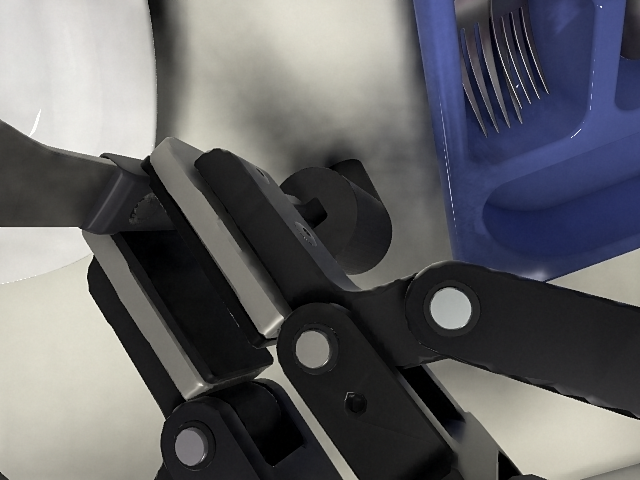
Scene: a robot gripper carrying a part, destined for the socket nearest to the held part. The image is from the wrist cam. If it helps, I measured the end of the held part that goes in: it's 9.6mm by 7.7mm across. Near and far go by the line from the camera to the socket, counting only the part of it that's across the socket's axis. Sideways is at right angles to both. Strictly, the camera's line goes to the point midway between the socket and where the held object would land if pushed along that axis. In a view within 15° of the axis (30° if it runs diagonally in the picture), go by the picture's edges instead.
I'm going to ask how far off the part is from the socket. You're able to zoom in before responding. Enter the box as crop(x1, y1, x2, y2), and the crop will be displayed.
crop(260, 150, 360, 250)
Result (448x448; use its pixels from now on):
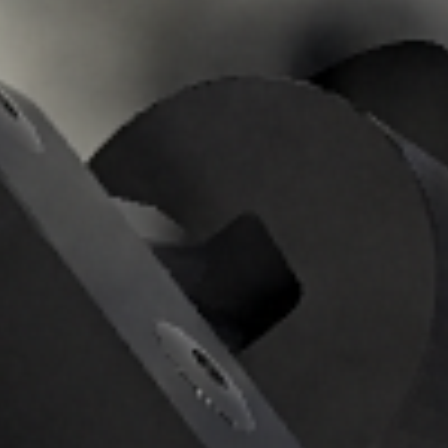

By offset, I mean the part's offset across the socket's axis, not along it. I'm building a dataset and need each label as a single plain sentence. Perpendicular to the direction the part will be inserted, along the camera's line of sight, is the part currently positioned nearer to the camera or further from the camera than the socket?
It is positioned further from the camera.

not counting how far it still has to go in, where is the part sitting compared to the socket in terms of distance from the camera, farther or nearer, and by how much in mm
farther, 1.6 mm

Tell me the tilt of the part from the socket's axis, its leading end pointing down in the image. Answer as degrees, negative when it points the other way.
-5

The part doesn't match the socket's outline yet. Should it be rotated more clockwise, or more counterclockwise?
It should be rotated more clockwise.

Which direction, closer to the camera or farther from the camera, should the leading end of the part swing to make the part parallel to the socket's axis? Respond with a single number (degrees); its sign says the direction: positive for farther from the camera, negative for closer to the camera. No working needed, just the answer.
-15

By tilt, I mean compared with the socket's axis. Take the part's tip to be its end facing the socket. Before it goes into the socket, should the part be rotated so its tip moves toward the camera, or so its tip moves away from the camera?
It should be rotated so its tip moves toward the camera.

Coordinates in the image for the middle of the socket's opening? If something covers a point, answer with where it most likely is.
(226, 294)

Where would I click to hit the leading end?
(155, 270)

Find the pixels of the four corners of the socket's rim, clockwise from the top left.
(145, 288), (252, 205), (310, 299), (200, 382)

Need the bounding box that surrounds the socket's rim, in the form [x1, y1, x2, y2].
[145, 205, 310, 382]

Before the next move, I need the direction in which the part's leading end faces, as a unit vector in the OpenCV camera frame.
[0.22, -0.03, 0.98]

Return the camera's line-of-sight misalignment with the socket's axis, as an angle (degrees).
28

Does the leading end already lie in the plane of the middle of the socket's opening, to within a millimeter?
No

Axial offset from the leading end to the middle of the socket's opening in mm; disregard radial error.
10.4 mm

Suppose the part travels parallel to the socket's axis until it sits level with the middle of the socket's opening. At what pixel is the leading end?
(209, 293)
